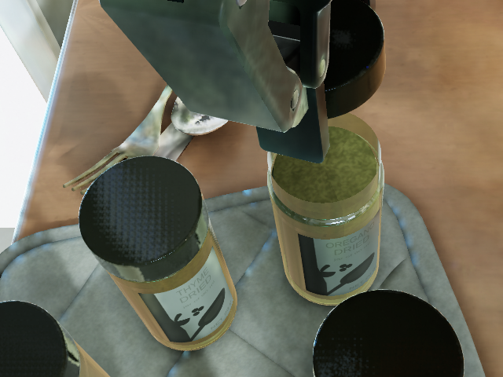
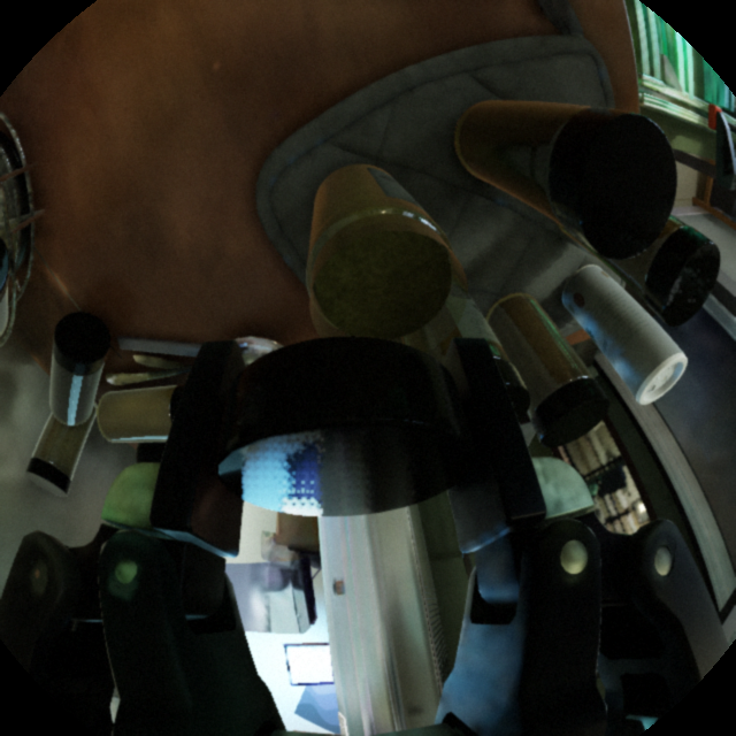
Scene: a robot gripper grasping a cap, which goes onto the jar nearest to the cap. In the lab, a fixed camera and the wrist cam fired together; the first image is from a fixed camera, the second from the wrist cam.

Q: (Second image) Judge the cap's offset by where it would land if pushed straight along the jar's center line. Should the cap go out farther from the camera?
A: No

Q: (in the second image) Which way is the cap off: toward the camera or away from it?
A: Away from the camera, 3 mm.

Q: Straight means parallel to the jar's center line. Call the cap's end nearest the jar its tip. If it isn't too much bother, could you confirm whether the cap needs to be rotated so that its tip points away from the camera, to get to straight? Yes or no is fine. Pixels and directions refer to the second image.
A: Yes

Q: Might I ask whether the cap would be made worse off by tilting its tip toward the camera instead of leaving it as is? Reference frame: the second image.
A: Yes

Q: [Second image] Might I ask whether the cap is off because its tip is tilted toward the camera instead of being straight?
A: Yes

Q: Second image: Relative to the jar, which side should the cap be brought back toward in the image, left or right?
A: Right
